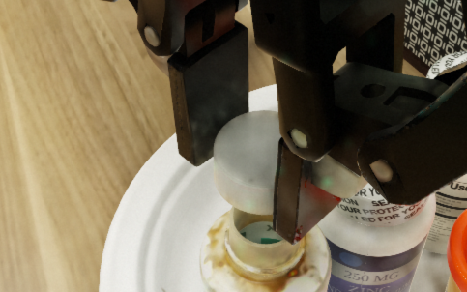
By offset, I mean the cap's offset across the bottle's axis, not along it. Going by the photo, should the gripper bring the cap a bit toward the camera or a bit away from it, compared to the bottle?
A bit away from the camera, 3.7 mm.
